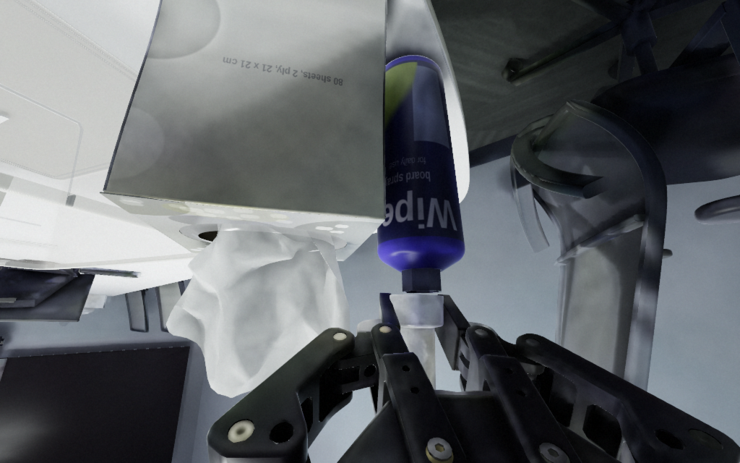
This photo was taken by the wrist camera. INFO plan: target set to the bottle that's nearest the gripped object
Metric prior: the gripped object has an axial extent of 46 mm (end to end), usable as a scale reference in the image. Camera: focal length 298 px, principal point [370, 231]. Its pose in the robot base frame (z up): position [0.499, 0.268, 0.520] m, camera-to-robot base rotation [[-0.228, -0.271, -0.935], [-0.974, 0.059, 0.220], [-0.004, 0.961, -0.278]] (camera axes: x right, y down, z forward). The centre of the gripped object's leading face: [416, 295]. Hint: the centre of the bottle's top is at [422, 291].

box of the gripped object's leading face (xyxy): [389, 294, 443, 296]
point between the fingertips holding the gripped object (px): [412, 309]
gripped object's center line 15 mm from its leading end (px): [416, 324]
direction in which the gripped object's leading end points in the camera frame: [0.02, -0.97, 0.24]
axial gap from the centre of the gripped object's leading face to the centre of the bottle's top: 2.7 mm
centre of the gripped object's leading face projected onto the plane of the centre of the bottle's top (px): [415, 290]

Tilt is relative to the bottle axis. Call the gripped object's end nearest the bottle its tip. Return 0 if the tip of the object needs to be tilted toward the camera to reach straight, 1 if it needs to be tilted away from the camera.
1

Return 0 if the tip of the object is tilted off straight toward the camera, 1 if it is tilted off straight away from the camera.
0

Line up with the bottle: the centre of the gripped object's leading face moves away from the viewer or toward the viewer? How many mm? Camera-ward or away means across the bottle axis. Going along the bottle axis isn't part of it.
Can't tell exactly from this view: probably between 3.0 mm toward and 26.0 mm away. A closer look or another angle would help.

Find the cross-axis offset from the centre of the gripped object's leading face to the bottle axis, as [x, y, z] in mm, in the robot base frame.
[-10.4, -2.6, 0.0]

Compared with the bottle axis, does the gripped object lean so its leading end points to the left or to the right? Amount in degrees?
right, 1°

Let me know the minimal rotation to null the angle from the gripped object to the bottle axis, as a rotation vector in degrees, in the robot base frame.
[2, 2, 0]

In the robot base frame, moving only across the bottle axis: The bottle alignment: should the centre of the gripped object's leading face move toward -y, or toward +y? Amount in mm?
-y, 2.6 mm

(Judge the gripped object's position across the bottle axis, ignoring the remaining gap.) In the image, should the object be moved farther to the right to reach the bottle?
Yes

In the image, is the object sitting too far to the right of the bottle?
No
